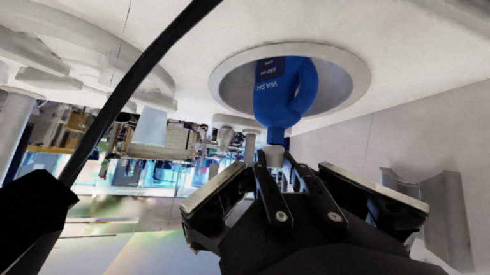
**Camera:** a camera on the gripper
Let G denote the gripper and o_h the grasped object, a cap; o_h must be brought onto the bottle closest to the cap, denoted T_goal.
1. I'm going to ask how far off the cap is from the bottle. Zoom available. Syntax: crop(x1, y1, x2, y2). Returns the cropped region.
crop(220, 90, 320, 190)
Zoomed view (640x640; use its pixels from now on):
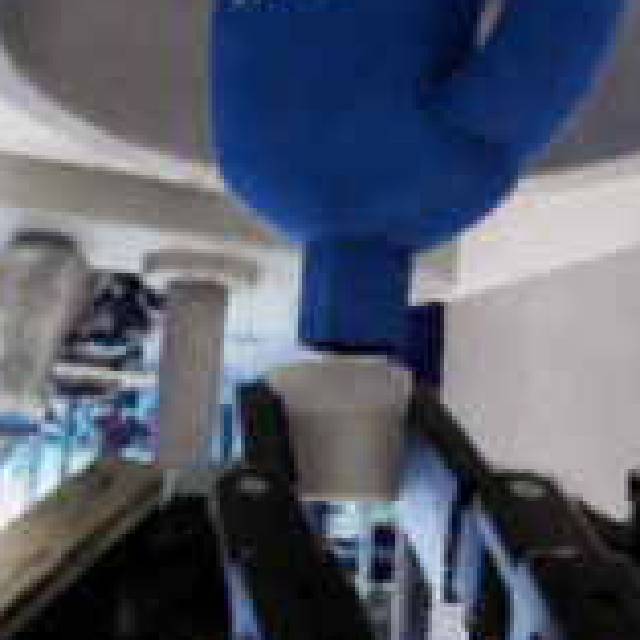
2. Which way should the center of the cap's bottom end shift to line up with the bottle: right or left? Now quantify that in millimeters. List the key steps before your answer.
Leading end at (337, 370), bottle at (350, 348)
Gap along the axis ≈ 3.8 mm
Pushed straight on, it lands at (338, 349)
Its miss has a component of 11.6 px left
Scale that way ≈ 5.69 px/mm
Offset = 11.6 / 5.69 = 2.0 mm
Final answer: 2.0 mm right
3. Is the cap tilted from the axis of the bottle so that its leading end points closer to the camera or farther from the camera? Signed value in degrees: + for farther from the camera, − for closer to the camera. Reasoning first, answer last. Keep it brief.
If it were straight, the cap would be seen about 83° from end-on
It's seen about 83° from end-on
Its rear end leans 83 - 83 = 0°
Final answer: 0
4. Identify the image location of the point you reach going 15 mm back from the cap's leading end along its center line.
(337, 454)
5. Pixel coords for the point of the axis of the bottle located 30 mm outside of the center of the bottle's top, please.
(338, 520)
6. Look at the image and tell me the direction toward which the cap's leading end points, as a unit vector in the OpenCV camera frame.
[0.03, -0.98, 0.19]
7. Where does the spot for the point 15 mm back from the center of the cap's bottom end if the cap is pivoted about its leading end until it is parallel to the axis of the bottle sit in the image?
(331, 454)
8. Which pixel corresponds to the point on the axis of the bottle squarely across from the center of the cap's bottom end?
(348, 369)
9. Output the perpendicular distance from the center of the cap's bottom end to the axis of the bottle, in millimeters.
2.8
